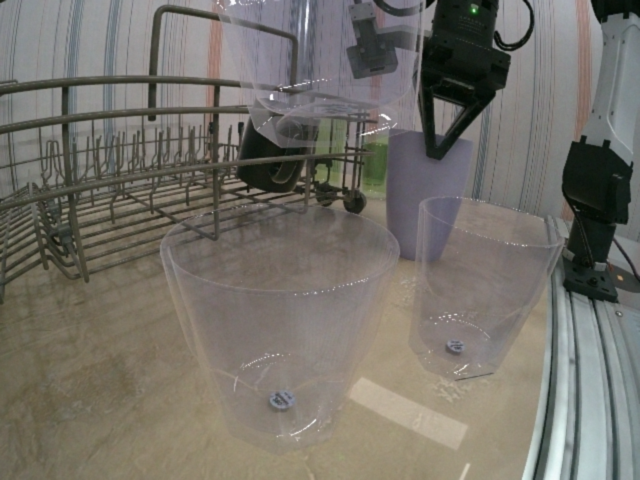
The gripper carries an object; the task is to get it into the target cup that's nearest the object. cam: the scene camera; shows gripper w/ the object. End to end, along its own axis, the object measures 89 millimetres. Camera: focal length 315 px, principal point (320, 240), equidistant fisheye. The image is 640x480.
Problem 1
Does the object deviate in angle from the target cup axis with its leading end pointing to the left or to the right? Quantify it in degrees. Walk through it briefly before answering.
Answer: Leading end at (337, 117)
30 mm back along its center line: (329, 42)
If it were straight, that would be at (341, 44)
The difference has a component of 13.6 px to the left
At about 2.67 px/mm, that's 13.6 / 2.67 = 5.1 mm
Its rear end leans asin(5.1 / 30) = 10° that way, so its leading end points to the right
So: 10° right
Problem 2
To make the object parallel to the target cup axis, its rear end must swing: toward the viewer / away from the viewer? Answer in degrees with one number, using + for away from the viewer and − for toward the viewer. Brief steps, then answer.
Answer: If it were straight, the object would be seen about 91° from end-on
It's seen about 72° from end-on
Its rear end leans 91 - 72 = 19° toward the viewer, so its leading end points away from the viewer
So: +19
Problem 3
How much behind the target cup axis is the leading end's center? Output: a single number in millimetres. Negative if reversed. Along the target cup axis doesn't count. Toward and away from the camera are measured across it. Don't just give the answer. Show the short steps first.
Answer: Leading end at (337, 117), target cup at (279, 232)
Gap along the axis ≈ 40.5 mm
Pushed straight in, it lands at (331, 215)
Its miss has a component of 18.8 px away from the viewer
Scale that way ≈ 0.82 px/mm
Offset = 18.8 / 0.82 = 22.9 mm
So: +22.9
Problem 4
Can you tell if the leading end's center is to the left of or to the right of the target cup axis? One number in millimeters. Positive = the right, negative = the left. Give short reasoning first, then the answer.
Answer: Leading end at (337, 117), target cup at (279, 232)
Gap along the axis ≈ 40.5 mm
Pushed straight in, it lands at (331, 215)
Its miss has a component of 50.1 px to the right
Scale that way ≈ 2.61 px/mm
Offset = 50.1 / 2.61 = 19.2 mm
So: +19.2
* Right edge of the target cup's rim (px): (390, 237)
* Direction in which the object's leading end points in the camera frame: [0.11, 0.76, 0.63]
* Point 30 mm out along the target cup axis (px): (281, 145)
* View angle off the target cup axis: 70°
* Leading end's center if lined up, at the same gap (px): (282, 113)
